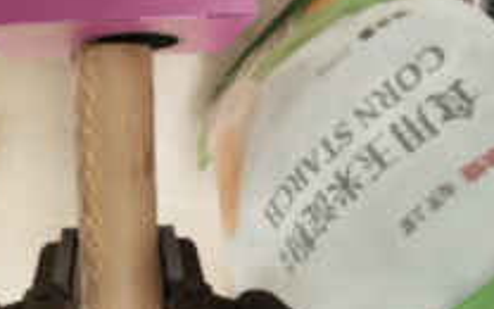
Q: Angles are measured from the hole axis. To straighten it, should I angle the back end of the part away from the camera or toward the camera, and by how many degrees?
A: Toward the camera, 4.3 degrees

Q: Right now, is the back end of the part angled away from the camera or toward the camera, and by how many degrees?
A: Away from the camera, 4.3 degrees

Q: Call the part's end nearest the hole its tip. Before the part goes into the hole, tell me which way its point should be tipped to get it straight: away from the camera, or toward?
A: Away

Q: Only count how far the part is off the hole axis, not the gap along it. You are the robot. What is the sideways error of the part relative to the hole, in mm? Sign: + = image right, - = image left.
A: -8 mm
